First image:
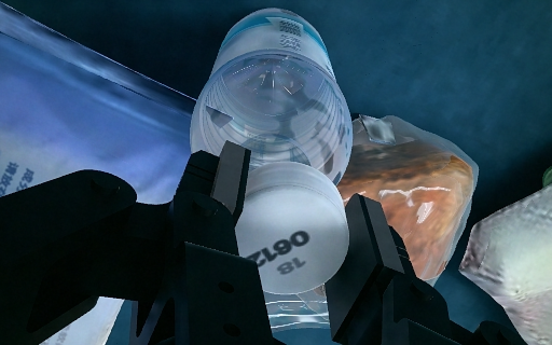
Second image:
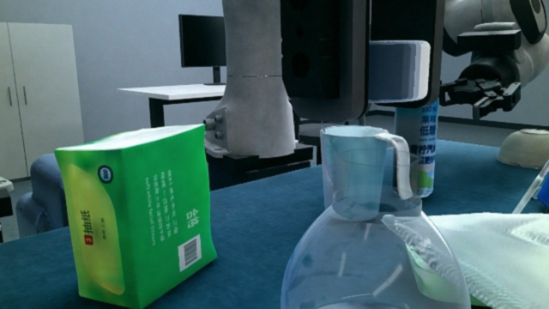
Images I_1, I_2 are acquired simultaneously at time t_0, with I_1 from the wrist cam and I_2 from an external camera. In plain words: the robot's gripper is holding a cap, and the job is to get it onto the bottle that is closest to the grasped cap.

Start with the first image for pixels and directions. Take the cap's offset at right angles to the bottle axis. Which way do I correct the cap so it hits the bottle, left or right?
left
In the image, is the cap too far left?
No
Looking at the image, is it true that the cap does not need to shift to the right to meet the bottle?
Yes
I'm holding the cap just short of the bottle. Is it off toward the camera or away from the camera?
It's off toward the camera.
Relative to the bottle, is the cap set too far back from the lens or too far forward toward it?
Too far forward toward the lens, 3 mm.
